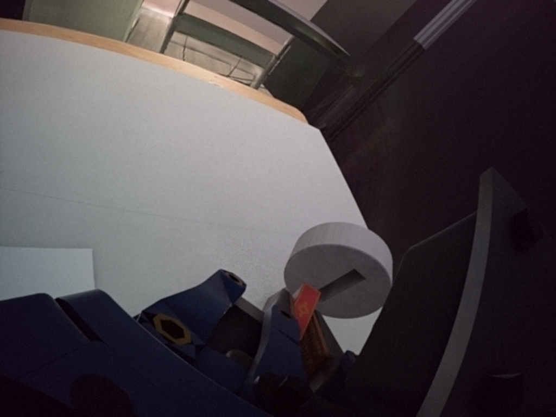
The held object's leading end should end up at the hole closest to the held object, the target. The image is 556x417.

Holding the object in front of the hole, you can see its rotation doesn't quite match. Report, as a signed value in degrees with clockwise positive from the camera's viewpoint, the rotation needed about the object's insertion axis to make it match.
+12 degrees
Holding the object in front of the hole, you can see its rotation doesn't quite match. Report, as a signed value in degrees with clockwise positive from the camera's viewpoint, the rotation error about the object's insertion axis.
-12 degrees
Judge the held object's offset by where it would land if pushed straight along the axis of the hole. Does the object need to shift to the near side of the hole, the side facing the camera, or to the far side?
far
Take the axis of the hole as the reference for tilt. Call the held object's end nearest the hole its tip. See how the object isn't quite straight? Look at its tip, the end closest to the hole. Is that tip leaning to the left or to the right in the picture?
Right
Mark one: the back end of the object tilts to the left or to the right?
left
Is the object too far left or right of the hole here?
left
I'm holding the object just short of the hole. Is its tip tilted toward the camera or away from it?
Away from the camera.
